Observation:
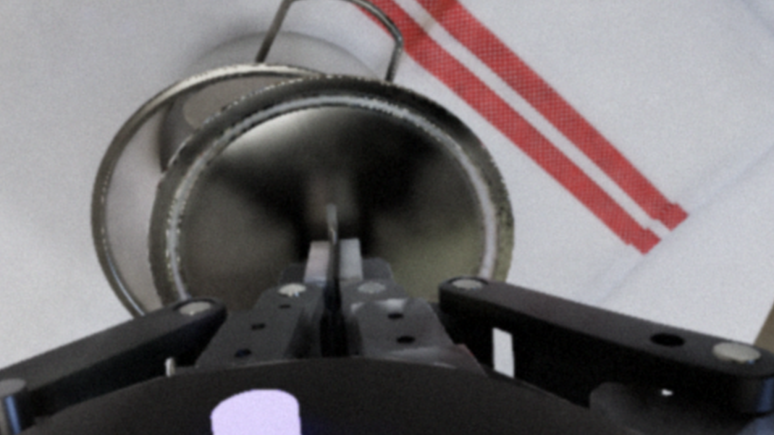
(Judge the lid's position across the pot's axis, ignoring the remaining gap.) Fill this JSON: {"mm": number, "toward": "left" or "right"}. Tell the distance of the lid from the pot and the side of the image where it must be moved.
{"mm": 18, "toward": "left"}
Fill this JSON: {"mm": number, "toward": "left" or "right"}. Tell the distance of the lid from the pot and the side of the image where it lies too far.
{"mm": 18, "toward": "right"}
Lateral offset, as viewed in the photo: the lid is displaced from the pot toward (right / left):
Right
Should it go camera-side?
Yes.
